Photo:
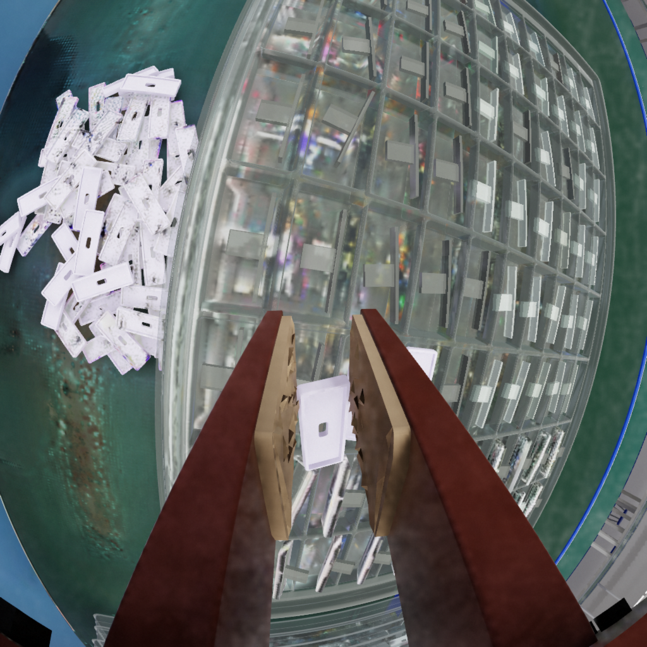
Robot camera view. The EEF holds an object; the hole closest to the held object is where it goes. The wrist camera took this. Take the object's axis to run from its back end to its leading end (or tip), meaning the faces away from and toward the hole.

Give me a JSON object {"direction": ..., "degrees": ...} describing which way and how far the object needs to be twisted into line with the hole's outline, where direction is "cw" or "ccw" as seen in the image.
{"direction": "cw", "degrees": 18.3}

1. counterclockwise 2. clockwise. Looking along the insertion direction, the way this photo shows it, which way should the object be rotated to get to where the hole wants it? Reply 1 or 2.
2

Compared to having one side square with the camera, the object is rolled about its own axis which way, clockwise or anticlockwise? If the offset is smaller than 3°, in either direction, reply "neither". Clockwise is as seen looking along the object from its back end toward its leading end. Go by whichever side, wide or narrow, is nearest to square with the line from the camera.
Clockwise

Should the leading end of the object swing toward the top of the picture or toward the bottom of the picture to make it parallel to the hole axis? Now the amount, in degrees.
Down, 24.8°

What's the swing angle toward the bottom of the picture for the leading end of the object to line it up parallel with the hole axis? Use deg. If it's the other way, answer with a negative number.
24.8

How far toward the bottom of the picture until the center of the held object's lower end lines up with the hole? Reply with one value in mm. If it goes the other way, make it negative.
-1.6

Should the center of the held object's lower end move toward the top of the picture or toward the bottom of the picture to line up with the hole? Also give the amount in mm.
Up, 1.6 mm
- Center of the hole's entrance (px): (299, 394)
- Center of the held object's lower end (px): (321, 425)

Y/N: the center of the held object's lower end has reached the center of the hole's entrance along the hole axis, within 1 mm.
No
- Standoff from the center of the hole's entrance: 18.9 mm
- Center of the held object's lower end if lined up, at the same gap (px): (316, 420)
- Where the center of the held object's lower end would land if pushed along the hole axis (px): (303, 398)
